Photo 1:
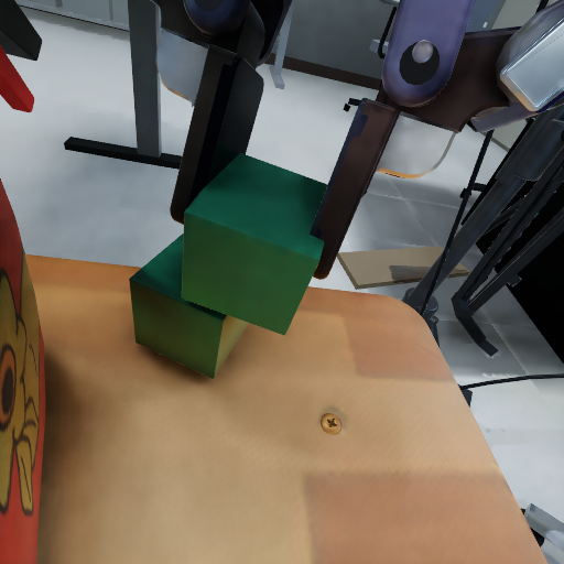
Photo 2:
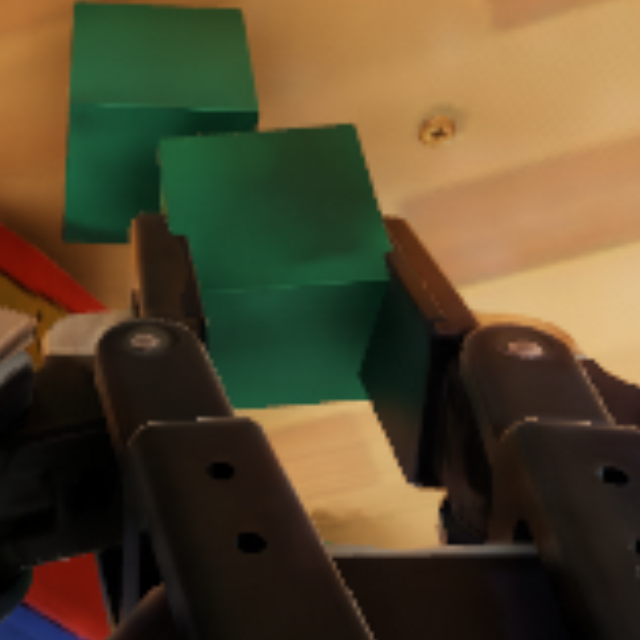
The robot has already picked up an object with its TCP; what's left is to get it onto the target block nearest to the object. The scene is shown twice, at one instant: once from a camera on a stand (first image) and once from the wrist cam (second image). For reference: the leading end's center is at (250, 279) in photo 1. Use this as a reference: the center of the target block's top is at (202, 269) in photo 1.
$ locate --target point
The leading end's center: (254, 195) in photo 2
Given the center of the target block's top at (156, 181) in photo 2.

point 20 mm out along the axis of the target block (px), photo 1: (207, 212)
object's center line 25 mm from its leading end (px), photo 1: (267, 212)
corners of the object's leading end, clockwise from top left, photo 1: (221, 232), (307, 264), (284, 336), (180, 298)
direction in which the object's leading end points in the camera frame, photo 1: [-0.23, 0.64, 0.73]
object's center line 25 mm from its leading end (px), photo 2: (279, 327)
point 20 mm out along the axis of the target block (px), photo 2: (161, 271)
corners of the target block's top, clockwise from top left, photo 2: (67, 102), (262, 111), (237, 251), (61, 244)
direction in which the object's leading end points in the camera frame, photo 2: [-0.04, -0.71, 0.71]
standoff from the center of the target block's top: 0.3 cm
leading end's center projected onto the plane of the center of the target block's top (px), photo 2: (252, 182)
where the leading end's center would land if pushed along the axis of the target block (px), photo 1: (248, 287)

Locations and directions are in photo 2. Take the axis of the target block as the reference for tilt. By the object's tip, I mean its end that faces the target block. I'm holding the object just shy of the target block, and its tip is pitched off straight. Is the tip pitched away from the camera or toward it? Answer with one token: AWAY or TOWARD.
TOWARD

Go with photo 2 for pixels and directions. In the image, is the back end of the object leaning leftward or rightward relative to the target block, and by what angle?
Rightward, 2°

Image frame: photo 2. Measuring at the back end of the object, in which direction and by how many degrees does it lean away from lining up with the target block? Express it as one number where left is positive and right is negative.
-2°

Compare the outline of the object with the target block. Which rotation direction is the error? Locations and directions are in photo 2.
Counterclockwise

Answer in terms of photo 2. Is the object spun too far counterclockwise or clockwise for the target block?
Counterclockwise

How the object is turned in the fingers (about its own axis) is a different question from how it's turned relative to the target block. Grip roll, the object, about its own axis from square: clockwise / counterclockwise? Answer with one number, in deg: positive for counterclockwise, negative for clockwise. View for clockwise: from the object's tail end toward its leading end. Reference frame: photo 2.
6

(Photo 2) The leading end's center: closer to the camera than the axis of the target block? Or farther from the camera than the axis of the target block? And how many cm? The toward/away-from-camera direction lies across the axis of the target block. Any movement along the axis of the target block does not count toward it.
farther, 0.2 cm

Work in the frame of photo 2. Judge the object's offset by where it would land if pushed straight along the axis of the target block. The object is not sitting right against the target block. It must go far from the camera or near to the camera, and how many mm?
Near to the camera, by 2 mm.
